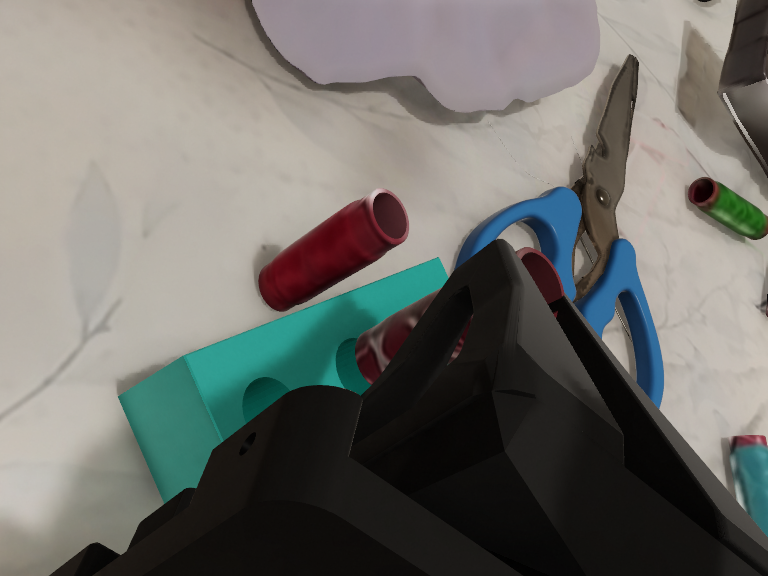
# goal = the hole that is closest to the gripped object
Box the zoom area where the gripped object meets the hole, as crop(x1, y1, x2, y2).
crop(280, 280, 420, 420)
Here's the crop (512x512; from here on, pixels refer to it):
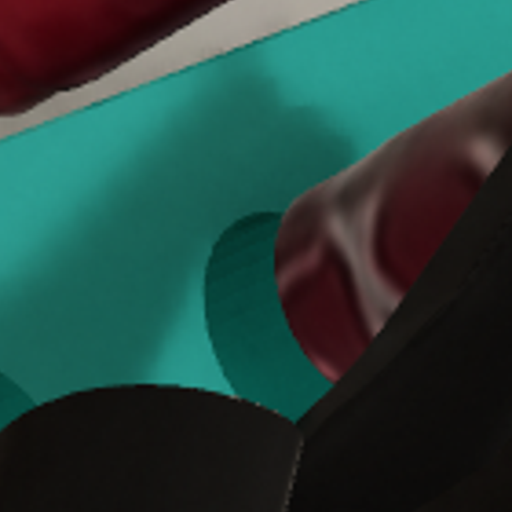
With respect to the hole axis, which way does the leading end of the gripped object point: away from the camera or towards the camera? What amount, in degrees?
0°
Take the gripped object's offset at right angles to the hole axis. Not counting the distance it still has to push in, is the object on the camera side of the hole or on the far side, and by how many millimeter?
On the far side, 2.5 mm.
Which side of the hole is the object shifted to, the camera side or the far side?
The far side, 2.5 mm.
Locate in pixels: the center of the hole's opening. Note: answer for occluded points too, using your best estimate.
(297, 330)
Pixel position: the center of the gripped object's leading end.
(353, 296)
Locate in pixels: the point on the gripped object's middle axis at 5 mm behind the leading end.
(396, 276)
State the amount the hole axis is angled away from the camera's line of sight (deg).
38°
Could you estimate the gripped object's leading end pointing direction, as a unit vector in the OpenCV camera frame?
[-0.58, 0.34, 0.74]
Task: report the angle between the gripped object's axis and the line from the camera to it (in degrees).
39°
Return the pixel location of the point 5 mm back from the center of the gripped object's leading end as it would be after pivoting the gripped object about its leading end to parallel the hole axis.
(397, 277)
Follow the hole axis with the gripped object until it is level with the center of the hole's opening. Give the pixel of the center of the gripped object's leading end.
(320, 311)
